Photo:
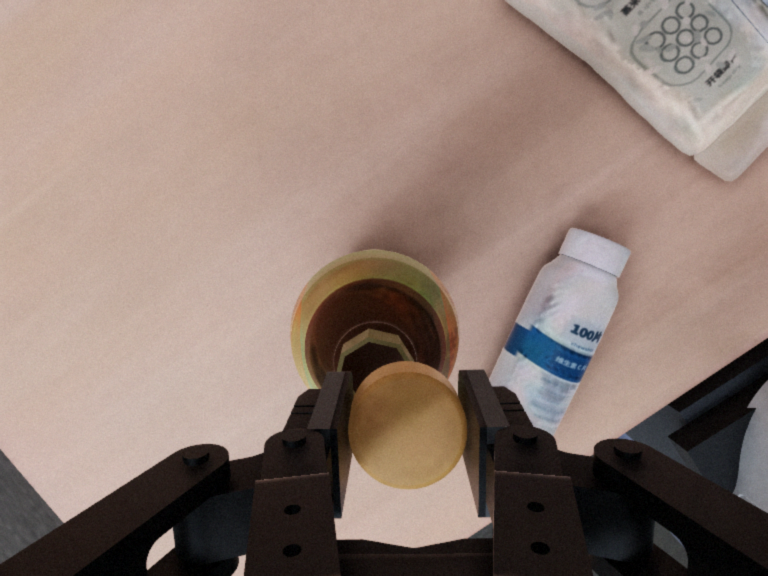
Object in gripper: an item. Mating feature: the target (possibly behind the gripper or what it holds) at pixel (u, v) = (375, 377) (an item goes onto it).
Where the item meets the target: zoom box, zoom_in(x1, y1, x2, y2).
zoom_in(300, 280, 560, 540)
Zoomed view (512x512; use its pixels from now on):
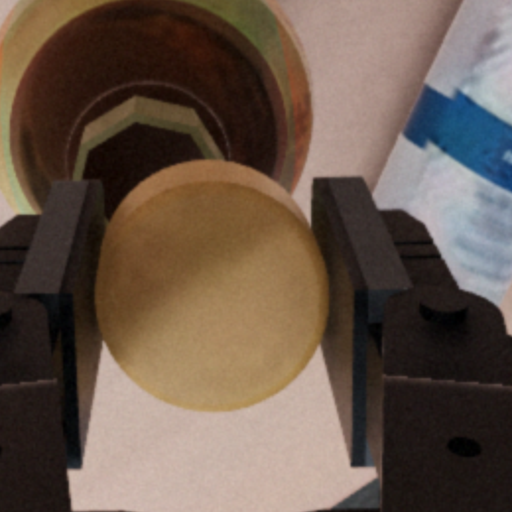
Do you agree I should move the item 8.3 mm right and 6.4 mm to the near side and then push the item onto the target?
Not yet. That move goes the wrong way. Swing the item's back end 5 degrees to the far side, pivoting on its leading end. Move the item 8.3 mm left and 6.4 mm to the near side. Then push it straight on.
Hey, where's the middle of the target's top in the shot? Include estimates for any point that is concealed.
(148, 192)
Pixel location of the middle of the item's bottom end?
(208, 265)
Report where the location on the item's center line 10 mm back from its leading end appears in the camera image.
(210, 286)
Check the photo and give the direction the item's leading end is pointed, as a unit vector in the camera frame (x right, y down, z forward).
[0.02, -0.06, 1.00]
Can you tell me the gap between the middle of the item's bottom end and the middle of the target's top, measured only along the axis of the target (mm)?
15.9 mm
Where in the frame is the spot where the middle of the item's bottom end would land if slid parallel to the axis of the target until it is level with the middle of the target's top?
(203, 228)
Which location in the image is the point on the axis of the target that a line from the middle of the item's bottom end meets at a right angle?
(147, 225)
